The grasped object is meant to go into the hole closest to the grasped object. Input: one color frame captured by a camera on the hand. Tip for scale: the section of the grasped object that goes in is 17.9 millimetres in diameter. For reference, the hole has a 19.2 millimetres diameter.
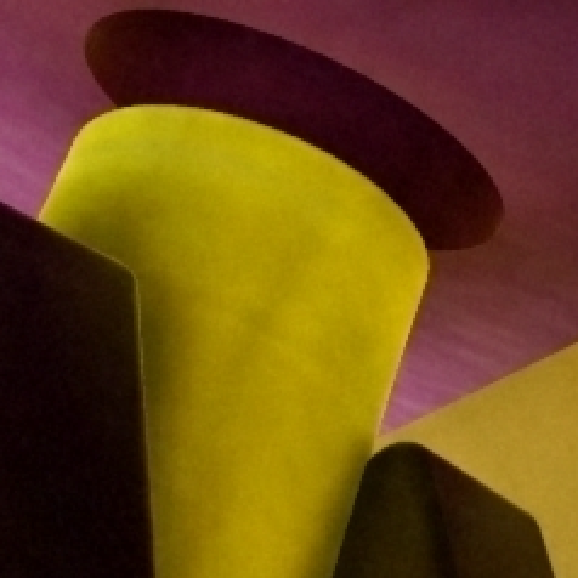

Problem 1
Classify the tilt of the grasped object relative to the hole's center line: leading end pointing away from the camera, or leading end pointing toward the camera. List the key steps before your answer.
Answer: If it were straight, the grasped object would be seen about 73° from end-on
It's seen about 64° from end-on
Its tail end leans 73 - 64 = 9° toward the camera, so its leading end points away from the camera
=> Away
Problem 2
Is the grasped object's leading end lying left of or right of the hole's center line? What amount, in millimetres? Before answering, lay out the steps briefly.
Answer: Leading end at (248, 215), hole at (289, 140)
Gap along the axis ≈ 3.7 mm
Pushed straight in, it lands at (283, 139)
Its miss has a component of 6.0 px left
Scale that way ≈ 23.54 px/mm
Offset = 6.0 / 23.54 = 0.3 mm
=> Left, 0.3 mm
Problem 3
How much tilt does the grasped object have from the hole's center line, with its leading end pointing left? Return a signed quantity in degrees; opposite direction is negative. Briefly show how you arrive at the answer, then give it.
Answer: Leading end at (248, 215)
10 mm back along its center line: (165, 425)
If it were straight, that would be at (151, 428)
The difference has a component of 12.0 px right
At about 24.34 px/mm, that's 12.0 / 24.34 = 0.5 mm
Its tail end leans asin(0.5 / 10) = 3° that way, so its leading end points left
=> 3
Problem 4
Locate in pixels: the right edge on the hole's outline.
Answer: (494, 236)
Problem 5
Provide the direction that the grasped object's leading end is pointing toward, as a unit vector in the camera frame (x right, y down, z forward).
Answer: [0.35, -0.90, 0.26]
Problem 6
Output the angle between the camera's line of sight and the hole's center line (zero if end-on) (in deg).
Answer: 70 degrees
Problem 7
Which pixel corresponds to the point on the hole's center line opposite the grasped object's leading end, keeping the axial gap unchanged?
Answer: (254, 216)
